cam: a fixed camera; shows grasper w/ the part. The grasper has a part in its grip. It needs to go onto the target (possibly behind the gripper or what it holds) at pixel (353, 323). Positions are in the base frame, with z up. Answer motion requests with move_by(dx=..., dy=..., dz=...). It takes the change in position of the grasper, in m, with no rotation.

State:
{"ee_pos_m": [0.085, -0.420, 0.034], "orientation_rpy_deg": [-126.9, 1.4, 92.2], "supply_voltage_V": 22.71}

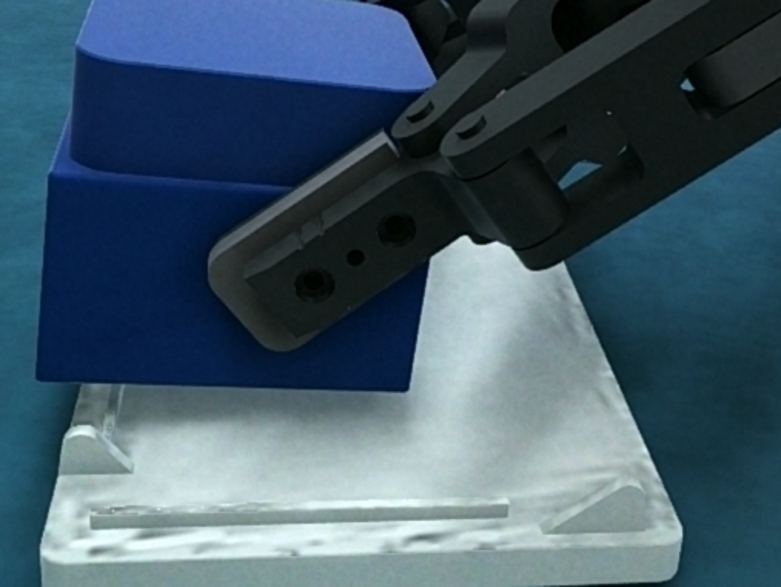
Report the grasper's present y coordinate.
-0.420

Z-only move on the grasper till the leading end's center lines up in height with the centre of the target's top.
move_by(dx=0.000, dy=0.000, dz=-0.007)

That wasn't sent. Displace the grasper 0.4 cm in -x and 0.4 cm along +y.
move_by(dx=-0.004, dy=0.004, dz=0.000)
